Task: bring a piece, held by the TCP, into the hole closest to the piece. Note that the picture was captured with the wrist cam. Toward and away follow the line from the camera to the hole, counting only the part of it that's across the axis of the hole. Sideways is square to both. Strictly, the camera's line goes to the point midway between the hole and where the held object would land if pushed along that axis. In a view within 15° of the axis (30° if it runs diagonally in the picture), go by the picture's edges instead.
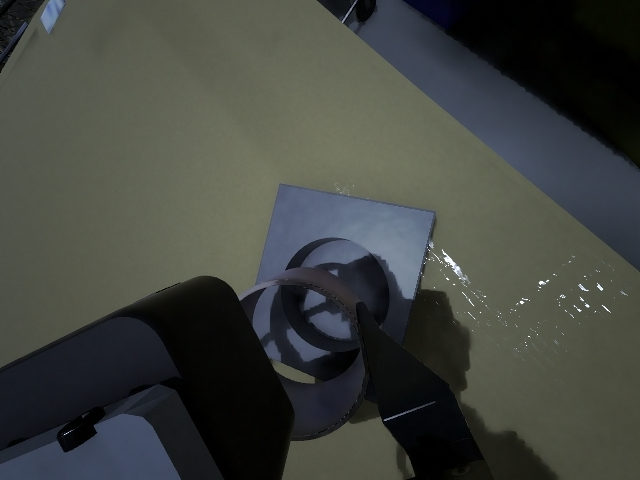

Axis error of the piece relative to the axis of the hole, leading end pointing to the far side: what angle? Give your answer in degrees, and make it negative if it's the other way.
5.9
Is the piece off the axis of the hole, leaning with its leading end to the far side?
yes
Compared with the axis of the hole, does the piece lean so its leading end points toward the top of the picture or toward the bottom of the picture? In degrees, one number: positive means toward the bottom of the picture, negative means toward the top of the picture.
-10.1
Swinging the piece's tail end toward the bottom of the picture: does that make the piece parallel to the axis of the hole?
no
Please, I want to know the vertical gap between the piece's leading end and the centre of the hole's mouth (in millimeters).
18 mm
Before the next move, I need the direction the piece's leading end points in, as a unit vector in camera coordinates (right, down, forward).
[0.15, -0.03, 0.99]
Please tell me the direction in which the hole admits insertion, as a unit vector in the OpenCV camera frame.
[0.33, 0.07, 0.94]
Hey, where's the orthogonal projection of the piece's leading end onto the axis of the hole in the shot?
(323, 296)
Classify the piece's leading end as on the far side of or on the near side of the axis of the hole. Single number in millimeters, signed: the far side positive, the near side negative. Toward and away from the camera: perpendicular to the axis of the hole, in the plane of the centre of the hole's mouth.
21
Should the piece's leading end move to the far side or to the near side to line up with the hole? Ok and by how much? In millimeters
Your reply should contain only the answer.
near side, 21 mm
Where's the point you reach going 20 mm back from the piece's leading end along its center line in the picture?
(299, 339)
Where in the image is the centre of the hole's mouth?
(331, 293)
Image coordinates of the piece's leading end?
(306, 327)
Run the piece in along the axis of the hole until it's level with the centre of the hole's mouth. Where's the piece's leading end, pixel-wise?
(315, 321)
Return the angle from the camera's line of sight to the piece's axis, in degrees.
22.9°
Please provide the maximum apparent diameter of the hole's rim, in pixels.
115 px
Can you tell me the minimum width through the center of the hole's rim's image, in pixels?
107 px
